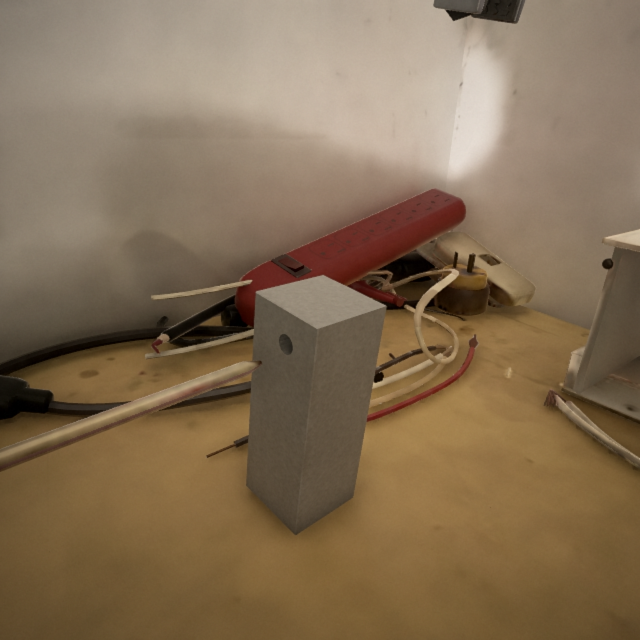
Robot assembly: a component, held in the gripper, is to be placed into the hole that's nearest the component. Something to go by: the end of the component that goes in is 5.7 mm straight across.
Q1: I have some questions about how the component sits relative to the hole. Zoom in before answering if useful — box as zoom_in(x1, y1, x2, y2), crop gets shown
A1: zoom_in(180, 300, 320, 440)
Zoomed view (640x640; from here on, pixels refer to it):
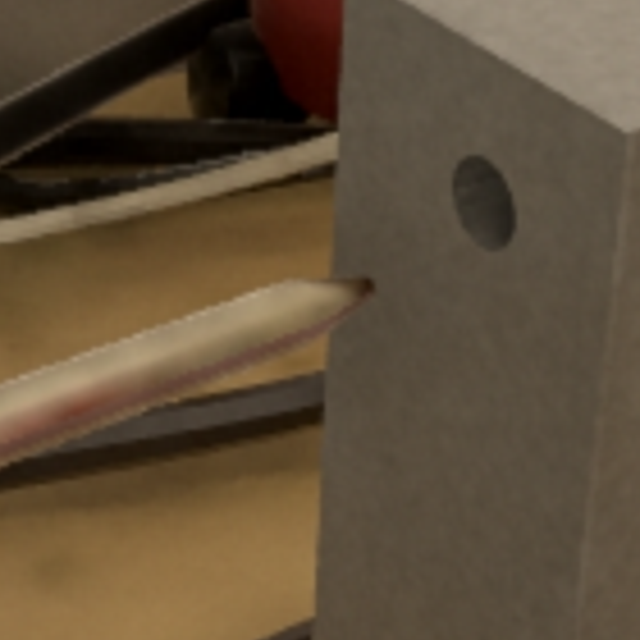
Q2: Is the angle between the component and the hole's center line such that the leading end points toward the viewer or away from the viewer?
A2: away
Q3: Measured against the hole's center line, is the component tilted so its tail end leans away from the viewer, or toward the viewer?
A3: toward
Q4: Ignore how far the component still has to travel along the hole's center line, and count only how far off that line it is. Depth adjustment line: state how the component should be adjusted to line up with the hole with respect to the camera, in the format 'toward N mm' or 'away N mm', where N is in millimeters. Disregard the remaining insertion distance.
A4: toward 9.0 mm
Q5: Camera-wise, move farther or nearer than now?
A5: Nearer
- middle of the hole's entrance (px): (483, 203)
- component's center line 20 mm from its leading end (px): (180, 358)
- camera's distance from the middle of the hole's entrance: 20.0 cm
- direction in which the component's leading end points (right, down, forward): [0.66, -0.22, 0.71]
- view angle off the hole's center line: 55 degrees
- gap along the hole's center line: 7.9 mm
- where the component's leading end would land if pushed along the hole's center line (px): (440, 261)
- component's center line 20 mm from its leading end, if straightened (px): (166, 358)
